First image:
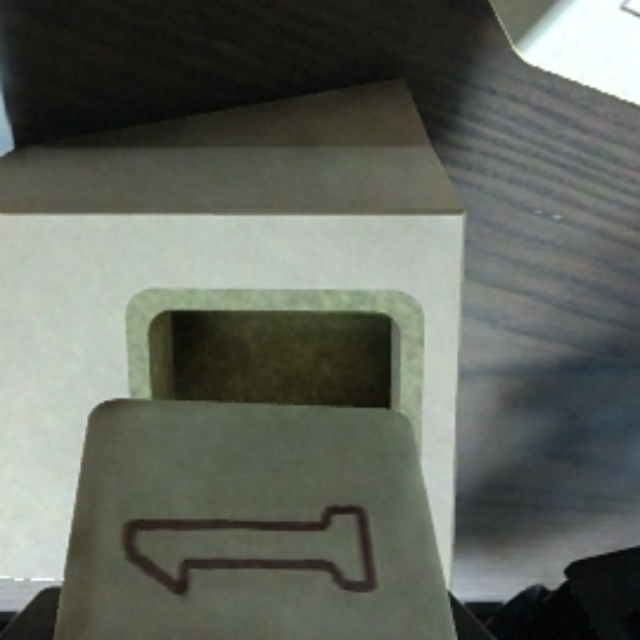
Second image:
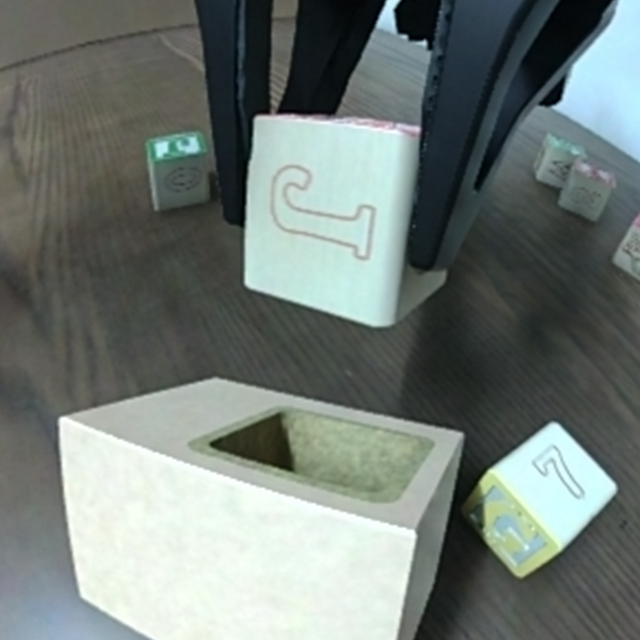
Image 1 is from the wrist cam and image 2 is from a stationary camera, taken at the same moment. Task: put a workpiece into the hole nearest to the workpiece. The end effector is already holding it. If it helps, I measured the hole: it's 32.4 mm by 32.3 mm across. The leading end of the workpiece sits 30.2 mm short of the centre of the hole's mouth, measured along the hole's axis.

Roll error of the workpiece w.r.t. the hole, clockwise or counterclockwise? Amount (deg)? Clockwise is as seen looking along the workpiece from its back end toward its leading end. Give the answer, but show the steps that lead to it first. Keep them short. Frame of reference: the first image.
Across its leading end, its midline runs from [90, 501] to [392, 512]
Matched to the hole, that would run from [91, 512] to [394, 502]
So it's rolled about 6° clockwise
=> 6 degrees clockwise
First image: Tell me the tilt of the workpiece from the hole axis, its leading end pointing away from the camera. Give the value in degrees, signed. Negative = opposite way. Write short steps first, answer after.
Leading end at [242, 507]
10 mm back along its center line: [244, 598]
If it were straight, that would be at [232, 568]
The difference has a component of 33.0 px away from the camera
At about 9.67 px/mm, that's 33.0 / 9.67 = 3.4 mm
Its back end leans asin(3.4 / 10) = 20° that way, so its leading end points towards the camera
=> -20
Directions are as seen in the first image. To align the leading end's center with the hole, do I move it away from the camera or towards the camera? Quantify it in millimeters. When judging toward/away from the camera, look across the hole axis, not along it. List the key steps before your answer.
The first image: leading end at [242, 507], hole at [274, 427]
The second image: leading end at [349, 281], hole at [322, 443]
Let g be the gap along the axis, d the offset away from the first image's camera, and s the offset to the right in the first image
s ≈ -2.3 mm
In the first image it looks 8.0 mm out along the axis: 0.46 g + 0.89 d + 0.02 s = 8.0
In the second image it looks 30.7 mm out along the axis: 0.95 g - 0.28 d - 0.16 s = 30.7
Solving: g = 30.0 mm, d = -6.5 mm
=> 6.5 mm away
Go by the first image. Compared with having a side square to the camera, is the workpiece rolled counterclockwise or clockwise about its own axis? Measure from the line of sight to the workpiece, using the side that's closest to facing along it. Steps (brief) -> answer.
Across its leading end, its midline runs from [90, 501] to [392, 512]
Square to the camera, that would run from [91, 509] to [393, 505]
So it's rolled about 5° clockwise
=> clockwise
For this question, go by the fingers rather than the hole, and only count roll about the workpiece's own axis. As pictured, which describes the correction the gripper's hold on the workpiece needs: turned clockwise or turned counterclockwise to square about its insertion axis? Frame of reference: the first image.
It needs to be turned counterclockwise.
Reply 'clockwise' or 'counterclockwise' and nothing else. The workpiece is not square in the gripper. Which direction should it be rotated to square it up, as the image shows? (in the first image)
counterclockwise
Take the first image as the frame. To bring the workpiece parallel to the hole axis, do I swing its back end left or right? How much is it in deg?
8 degrees left
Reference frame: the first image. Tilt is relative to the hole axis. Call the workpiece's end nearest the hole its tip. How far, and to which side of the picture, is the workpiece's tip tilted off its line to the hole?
8° to the left
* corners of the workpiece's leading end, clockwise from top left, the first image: [86, 393], [418, 407], [370, 600], [93, 591]
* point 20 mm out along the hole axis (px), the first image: [264, 511]
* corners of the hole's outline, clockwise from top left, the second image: [200, 445], [286, 409], [423, 440], [379, 496]
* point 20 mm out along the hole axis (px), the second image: [335, 337]
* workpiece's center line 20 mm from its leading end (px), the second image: [362, 178]
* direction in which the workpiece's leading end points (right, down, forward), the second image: [-0.15, 0.83, 0.54]
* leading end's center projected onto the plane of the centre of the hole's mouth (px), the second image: [329, 433]
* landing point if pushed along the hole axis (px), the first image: [263, 379]
